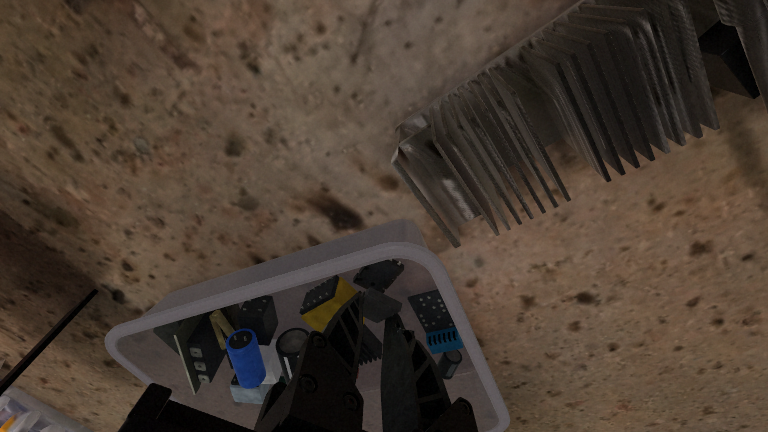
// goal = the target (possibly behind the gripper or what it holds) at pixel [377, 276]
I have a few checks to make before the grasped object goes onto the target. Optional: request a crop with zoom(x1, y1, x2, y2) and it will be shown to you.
zoom(310, 240, 430, 360)
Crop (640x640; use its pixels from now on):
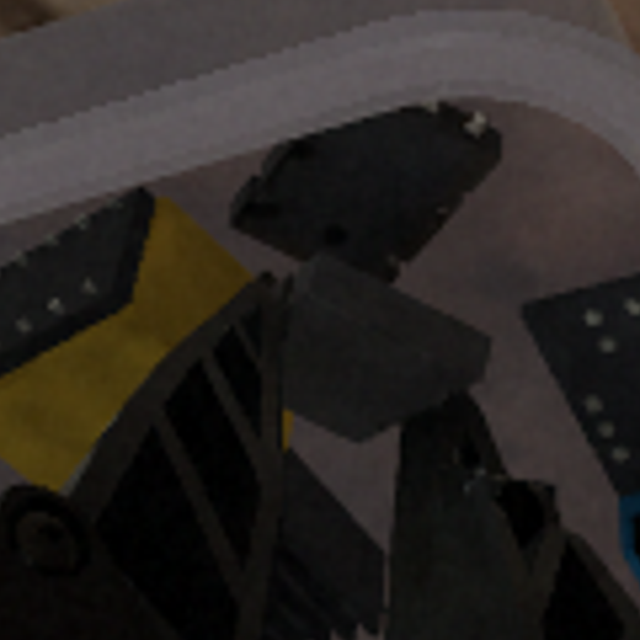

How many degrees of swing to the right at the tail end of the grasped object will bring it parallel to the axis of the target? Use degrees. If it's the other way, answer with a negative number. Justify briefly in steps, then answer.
Leading end at [348, 330]
10 mm back along its center line: [321, 423]
If it were straight, that would be at [338, 408]
The difference has a component of 15.9 px to the left
At about 10.36 px/mm, that's 15.9 / 10.36 = 1.5 mm
Its tail end leans asin(1.5 / 10) = 9° that way, so its leading end points to the right
Answer: 9

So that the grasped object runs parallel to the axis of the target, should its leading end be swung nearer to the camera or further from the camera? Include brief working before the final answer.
If it were straight, the grasped object would be seen about 47° from end-on
It's seen about 65° from end-on
Its tail end leans 65 - 47 = 18° further from the camera, so its leading end points nearer to the camera
Answer: further

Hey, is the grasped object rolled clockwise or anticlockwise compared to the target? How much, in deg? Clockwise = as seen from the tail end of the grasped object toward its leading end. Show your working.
Across its leading end, its midline runs from [264, 289] to [430, 371]
Matched to the target, that would run from [264, 289] to [430, 371]
So it's rolled about 0°
Answer: 0°

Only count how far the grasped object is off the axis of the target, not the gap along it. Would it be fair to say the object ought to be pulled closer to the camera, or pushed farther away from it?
pulled

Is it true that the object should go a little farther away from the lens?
No

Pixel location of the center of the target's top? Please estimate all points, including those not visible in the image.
[361, 195]

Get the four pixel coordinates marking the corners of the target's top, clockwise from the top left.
[344, 77], [504, 161], [377, 303], [225, 227]

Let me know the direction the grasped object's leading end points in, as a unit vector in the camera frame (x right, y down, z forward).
[0.25, -0.74, 0.62]

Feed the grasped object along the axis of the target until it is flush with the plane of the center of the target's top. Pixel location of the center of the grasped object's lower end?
[363, 206]
